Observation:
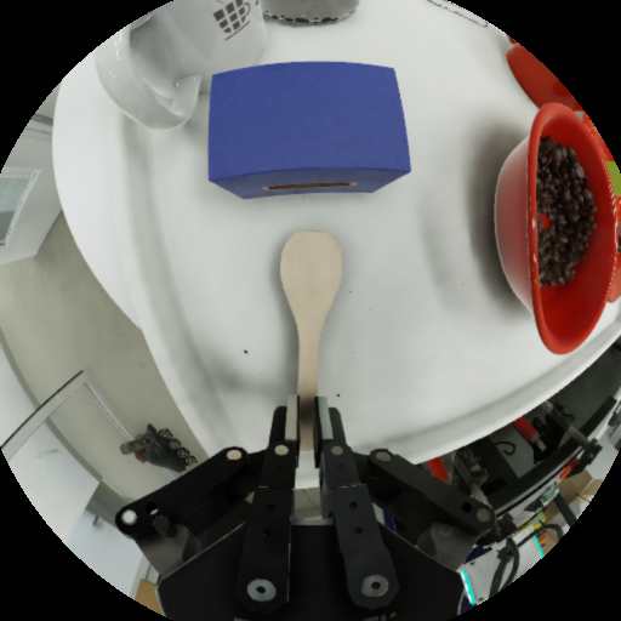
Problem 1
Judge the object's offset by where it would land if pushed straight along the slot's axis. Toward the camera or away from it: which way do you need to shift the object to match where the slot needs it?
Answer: Toward
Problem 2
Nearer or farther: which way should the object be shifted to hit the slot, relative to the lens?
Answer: Nearer
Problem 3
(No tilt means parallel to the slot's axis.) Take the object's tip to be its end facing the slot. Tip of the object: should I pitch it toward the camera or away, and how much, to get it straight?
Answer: Toward, 8°
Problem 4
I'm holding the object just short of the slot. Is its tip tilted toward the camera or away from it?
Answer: Away from the camera.
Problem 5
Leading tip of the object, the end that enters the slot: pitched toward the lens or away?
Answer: Away
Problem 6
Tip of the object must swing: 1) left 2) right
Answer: 1
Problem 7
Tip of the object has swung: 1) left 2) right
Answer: 2
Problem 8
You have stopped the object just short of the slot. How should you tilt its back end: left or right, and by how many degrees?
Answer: Right, 5°
